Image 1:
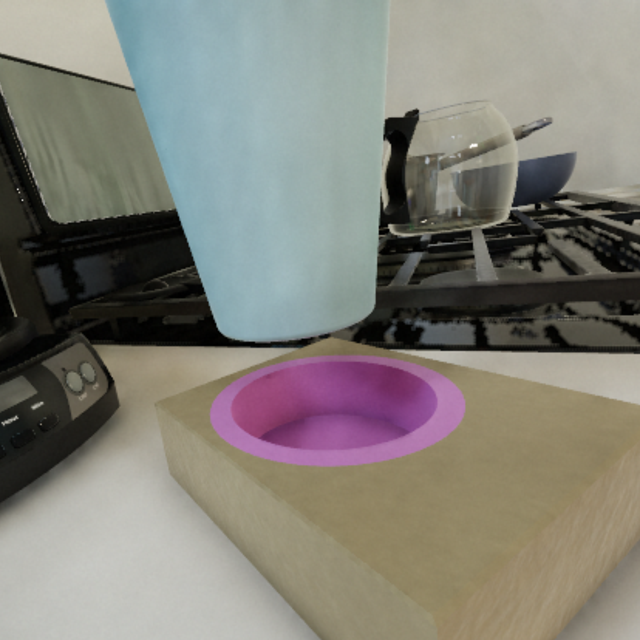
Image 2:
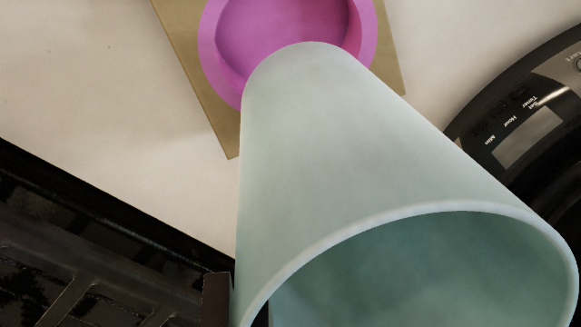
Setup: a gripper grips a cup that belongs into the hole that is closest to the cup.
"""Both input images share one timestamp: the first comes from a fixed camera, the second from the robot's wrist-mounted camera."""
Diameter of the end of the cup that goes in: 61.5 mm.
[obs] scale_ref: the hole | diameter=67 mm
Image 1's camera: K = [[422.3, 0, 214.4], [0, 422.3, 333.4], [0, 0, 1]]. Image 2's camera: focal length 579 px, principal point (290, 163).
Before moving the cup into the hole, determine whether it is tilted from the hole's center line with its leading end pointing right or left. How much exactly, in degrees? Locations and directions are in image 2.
Left, 1 deg

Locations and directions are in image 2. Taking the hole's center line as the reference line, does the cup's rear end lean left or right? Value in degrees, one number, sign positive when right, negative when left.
+1

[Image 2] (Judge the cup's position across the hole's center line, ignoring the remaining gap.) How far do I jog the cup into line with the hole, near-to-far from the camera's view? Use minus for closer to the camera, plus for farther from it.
-16 mm

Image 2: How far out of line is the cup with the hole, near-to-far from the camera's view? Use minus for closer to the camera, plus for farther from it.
+16 mm

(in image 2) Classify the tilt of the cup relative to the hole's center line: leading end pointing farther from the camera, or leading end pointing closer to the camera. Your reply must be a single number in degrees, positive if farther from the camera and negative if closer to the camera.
-1

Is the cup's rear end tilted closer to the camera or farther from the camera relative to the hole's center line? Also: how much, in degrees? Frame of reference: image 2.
Farther, 1 deg

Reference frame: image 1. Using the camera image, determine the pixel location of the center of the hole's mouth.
(327, 396)

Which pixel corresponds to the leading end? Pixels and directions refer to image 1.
(293, 318)

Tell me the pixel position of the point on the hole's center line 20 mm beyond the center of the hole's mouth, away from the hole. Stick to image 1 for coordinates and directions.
(321, 341)

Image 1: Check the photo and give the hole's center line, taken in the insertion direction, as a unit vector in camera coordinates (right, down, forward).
[0.16, 0.95, 0.26]

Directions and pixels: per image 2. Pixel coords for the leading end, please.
(304, 100)

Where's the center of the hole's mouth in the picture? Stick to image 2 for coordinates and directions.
(289, 43)

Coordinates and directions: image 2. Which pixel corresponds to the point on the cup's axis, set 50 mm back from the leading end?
(333, 165)

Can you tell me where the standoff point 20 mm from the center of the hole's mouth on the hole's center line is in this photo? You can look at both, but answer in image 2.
(296, 61)

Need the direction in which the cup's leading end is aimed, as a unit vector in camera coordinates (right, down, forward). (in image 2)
[-0.18, -0.56, 0.81]

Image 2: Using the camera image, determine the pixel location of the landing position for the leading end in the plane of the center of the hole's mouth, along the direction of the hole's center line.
(295, 75)

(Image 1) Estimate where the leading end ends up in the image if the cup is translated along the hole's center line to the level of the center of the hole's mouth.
(301, 382)
